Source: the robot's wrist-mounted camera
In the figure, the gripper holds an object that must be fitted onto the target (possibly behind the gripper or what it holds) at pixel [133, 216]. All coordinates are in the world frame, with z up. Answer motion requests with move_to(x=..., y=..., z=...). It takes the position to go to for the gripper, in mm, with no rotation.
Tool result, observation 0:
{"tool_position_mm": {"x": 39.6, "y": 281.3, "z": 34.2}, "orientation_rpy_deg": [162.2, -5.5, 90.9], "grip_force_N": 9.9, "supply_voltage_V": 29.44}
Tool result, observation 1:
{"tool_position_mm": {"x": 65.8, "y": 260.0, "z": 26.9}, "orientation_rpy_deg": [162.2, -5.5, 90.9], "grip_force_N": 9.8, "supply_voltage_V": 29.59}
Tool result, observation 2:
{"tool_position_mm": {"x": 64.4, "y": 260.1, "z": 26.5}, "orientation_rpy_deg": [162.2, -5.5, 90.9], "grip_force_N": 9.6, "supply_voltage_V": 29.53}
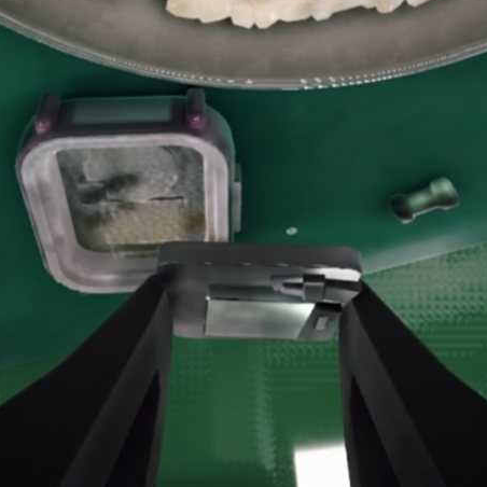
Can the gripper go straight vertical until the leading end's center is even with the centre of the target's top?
move_to(x=64.4, y=260.1, z=11.0)
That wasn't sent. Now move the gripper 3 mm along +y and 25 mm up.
move_to(x=64.4, y=263.1, z=51.5)
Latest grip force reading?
9.6 N
